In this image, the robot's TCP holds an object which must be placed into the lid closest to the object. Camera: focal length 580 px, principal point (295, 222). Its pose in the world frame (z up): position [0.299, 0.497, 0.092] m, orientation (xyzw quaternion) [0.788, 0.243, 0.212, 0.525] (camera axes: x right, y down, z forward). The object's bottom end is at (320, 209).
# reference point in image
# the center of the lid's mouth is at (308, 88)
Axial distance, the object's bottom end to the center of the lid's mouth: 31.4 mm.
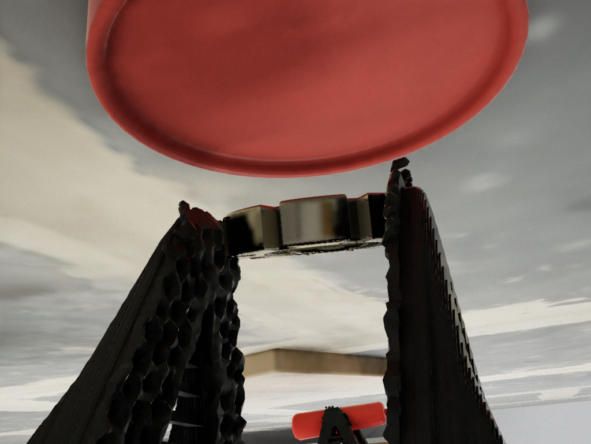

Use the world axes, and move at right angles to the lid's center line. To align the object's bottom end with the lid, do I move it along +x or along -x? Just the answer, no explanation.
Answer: +x
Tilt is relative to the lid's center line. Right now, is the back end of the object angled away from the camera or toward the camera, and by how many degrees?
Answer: Away from the camera, 15 degrees
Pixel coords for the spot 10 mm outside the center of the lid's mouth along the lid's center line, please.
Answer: (312, 128)
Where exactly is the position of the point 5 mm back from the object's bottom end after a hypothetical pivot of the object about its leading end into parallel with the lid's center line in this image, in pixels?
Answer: (323, 234)
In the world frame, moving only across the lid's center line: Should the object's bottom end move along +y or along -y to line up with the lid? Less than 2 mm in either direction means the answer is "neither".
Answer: -y
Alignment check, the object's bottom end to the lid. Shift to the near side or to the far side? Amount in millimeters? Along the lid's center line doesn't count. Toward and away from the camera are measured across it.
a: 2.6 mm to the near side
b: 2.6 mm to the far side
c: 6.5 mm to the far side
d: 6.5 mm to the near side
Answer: c
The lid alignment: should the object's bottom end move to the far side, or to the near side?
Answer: far side
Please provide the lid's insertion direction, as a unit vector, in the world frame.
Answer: [0.00, 0.00, -1.00]
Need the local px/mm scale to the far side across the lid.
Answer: 2.6
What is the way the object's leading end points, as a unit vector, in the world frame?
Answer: [-0.17, 0.19, -0.97]
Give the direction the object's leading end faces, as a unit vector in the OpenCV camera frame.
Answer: [-0.09, -0.99, 0.11]
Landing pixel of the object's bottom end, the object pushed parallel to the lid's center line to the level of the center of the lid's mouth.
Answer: (306, 70)
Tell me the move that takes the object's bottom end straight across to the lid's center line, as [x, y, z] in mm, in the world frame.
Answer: [4.4, -4.7, 0.0]
